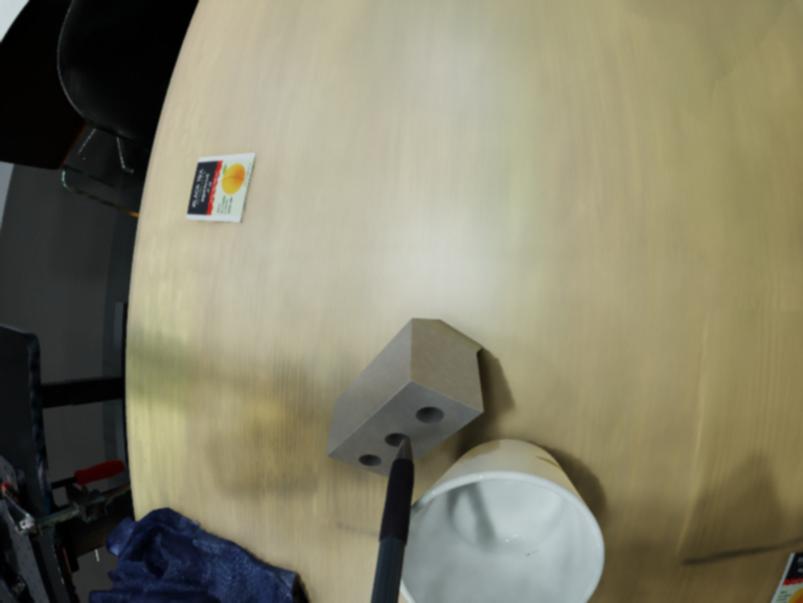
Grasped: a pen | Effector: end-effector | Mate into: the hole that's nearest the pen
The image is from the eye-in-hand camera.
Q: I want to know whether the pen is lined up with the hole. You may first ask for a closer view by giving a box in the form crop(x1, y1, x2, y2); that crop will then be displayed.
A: crop(360, 420, 470, 530)
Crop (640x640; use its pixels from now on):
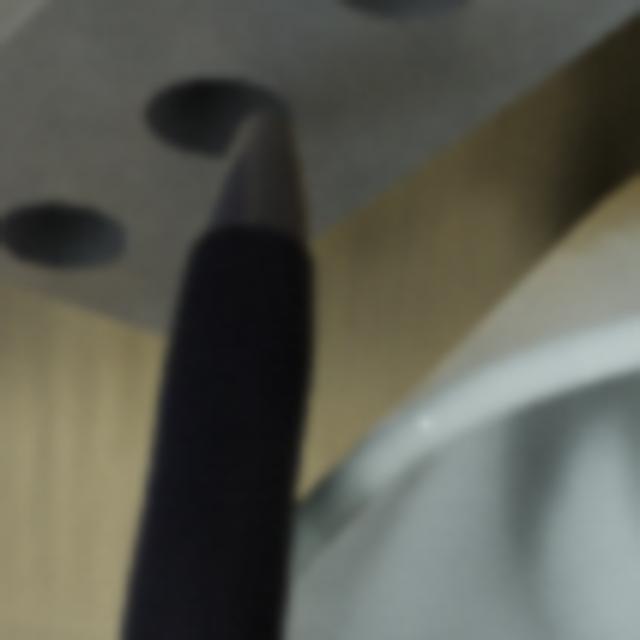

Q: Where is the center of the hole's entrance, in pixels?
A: (219, 118)

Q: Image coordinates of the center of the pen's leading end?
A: (269, 124)

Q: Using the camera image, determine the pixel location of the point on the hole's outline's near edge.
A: (220, 78)

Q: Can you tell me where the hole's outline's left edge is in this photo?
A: (144, 115)

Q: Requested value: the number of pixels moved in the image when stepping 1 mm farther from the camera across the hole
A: 6.5

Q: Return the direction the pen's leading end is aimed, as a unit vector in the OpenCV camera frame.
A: [0.11, -0.51, 0.86]

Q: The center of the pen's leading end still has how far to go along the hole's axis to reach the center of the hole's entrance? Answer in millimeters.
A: 1 mm

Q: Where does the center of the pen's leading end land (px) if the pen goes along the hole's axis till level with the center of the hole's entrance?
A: (270, 111)

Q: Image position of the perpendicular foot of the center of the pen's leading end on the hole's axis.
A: (218, 131)

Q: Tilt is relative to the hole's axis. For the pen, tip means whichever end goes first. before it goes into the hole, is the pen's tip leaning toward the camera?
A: no

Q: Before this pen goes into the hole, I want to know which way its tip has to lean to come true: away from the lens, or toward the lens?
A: Toward the lens

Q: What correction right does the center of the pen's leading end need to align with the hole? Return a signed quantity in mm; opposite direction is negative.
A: -4

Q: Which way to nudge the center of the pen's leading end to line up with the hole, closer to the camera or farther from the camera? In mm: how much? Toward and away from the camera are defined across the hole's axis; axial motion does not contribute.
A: 1 mm farther

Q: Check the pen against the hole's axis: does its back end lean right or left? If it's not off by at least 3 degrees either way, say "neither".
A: Left

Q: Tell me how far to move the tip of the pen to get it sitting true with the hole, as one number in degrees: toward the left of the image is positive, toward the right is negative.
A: 5°

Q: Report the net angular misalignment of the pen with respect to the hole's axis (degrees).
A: 9
